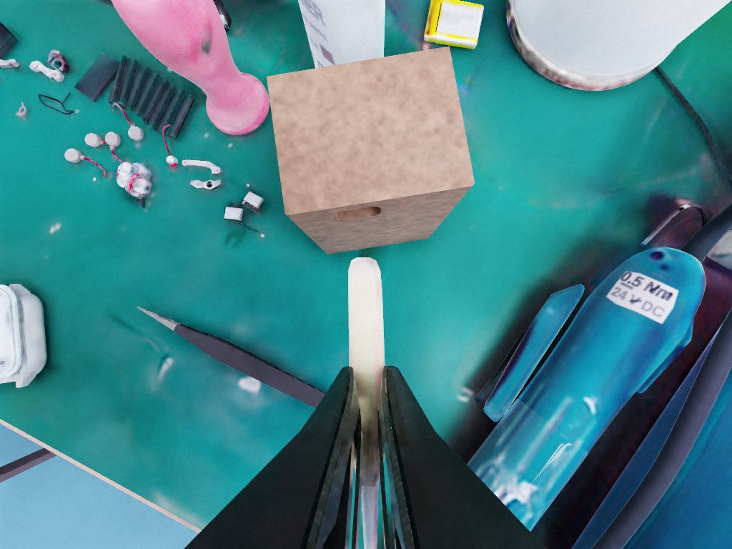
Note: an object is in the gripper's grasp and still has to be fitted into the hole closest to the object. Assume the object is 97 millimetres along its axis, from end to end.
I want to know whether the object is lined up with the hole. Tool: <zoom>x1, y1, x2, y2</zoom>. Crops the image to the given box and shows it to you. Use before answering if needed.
<zoom>220, 170, 460, 410</zoom>
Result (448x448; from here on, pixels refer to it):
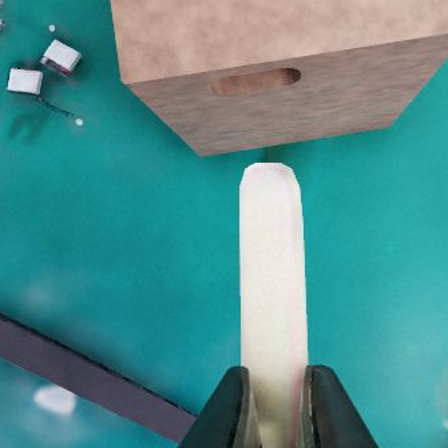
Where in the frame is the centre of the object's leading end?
[268, 163]
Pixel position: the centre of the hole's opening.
[255, 81]
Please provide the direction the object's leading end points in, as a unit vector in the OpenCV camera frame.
[-0.02, -1.00, 0.07]
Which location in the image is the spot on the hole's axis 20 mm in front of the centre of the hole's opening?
[273, 200]
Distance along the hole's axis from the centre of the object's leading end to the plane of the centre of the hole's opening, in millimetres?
13.7 mm
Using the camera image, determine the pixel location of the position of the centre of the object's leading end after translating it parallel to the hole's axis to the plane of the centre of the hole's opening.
[256, 82]
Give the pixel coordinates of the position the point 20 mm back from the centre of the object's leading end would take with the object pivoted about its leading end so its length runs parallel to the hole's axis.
[287, 284]
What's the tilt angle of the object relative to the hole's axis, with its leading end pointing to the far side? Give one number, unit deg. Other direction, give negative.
-1
